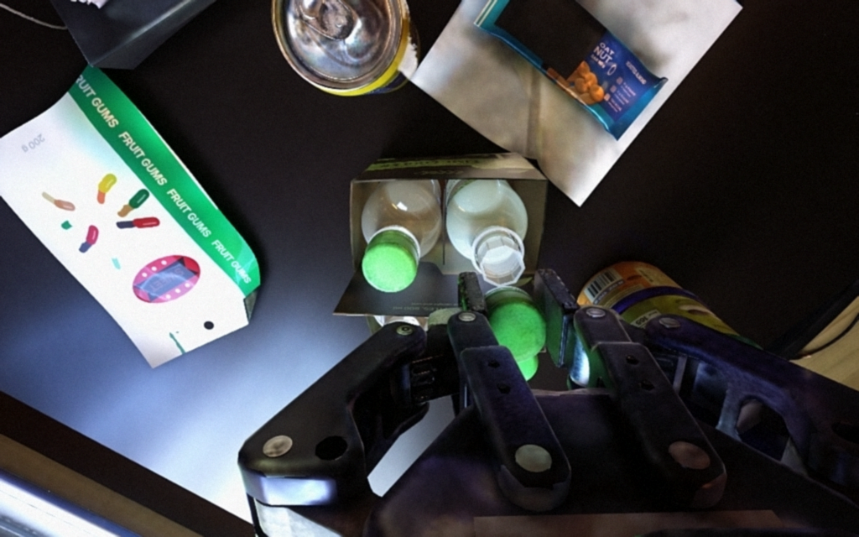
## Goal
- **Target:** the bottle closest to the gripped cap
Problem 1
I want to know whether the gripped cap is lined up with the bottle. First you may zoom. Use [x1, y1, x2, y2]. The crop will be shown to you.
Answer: [420, 220, 610, 410]
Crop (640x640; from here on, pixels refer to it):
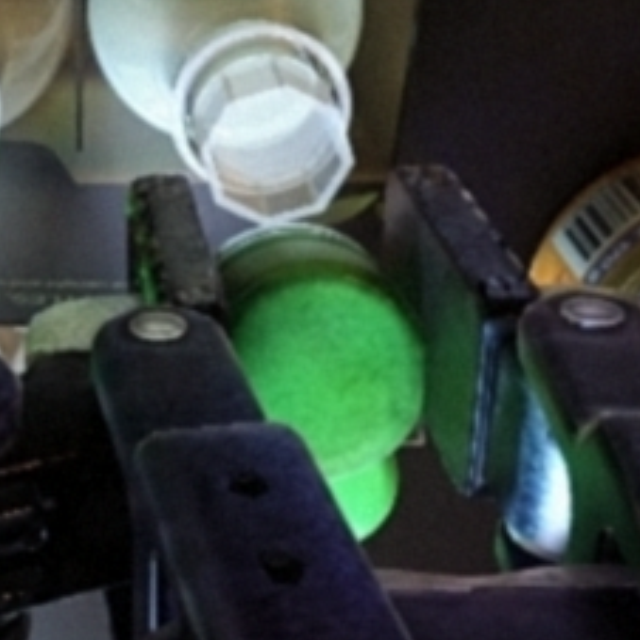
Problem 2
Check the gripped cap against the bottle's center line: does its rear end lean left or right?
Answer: Right
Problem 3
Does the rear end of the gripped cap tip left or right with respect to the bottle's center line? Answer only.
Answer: Right
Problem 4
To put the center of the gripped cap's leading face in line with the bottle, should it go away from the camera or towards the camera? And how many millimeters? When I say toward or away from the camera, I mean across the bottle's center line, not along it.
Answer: 7.6 mm towards
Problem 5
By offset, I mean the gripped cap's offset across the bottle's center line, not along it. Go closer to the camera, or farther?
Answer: Closer.
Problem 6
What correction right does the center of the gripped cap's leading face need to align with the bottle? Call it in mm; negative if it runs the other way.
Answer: +5.3
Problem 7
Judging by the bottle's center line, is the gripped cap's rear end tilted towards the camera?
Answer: Yes
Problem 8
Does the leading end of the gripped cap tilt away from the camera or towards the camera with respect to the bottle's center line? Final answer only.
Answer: Away
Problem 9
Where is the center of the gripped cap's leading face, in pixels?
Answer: (287, 328)
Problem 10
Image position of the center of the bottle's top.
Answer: (276, 157)
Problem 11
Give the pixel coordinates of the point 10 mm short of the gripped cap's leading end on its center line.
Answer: (303, 354)
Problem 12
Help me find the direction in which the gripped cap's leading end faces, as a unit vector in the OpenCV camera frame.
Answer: [0.00, -0.18, 0.98]
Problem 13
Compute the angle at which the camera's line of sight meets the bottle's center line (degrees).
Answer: 24
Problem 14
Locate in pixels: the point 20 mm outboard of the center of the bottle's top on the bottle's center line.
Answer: (298, 218)
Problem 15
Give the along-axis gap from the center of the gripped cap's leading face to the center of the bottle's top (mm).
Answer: 31.9
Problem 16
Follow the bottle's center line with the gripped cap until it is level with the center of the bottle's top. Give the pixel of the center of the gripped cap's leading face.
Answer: (254, 216)
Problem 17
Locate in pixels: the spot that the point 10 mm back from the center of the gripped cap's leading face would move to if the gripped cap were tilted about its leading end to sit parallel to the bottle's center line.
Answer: (300, 372)
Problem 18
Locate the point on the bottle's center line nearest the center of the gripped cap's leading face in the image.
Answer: (313, 261)
